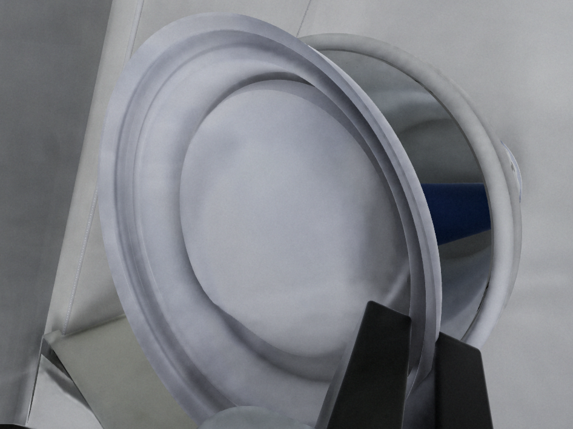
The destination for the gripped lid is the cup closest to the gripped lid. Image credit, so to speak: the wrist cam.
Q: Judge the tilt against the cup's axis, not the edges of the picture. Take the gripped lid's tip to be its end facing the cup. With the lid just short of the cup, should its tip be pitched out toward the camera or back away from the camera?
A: Back away from the camera
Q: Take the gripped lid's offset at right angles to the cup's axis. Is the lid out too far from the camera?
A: Yes
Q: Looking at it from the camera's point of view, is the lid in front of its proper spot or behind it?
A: behind
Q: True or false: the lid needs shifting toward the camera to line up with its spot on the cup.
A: True
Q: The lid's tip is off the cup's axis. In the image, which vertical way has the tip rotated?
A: Up
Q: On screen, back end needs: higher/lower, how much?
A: Higher, 4.5°
